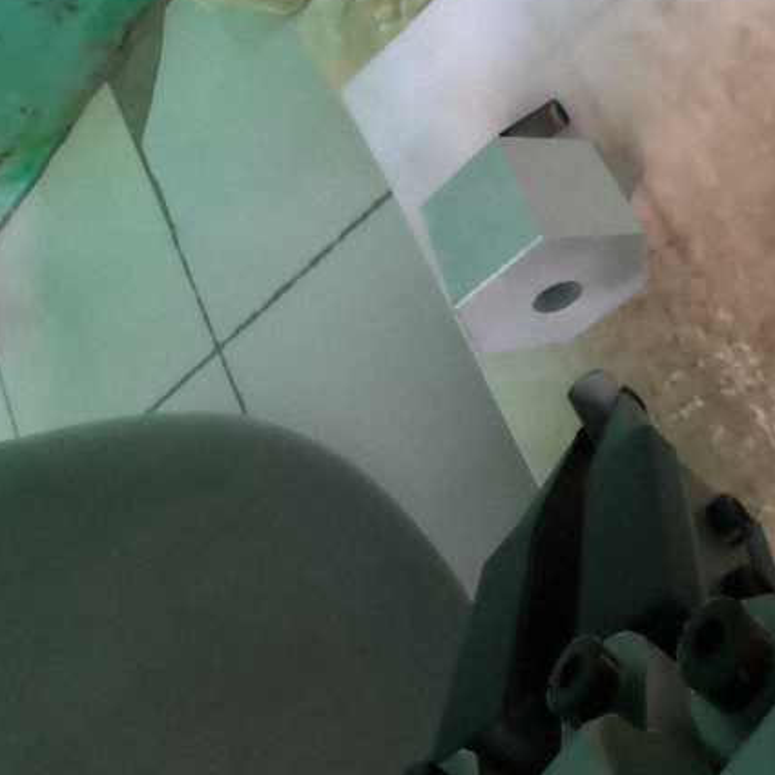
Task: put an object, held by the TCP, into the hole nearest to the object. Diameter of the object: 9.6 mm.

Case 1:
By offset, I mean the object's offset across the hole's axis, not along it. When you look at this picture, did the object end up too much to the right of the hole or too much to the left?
left

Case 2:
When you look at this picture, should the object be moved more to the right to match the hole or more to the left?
right

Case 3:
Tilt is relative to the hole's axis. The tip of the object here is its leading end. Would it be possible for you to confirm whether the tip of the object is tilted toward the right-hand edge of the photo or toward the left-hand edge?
It is tilted toward the left-hand edge.

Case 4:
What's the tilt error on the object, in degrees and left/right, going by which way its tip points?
8° left

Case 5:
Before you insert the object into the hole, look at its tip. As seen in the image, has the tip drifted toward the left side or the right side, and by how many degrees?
The left side, 8 degrees

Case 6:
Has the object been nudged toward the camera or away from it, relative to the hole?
Toward it

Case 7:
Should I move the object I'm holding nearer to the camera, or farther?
I should move it farther.

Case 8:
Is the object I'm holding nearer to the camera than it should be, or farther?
It's nearer than it should be.
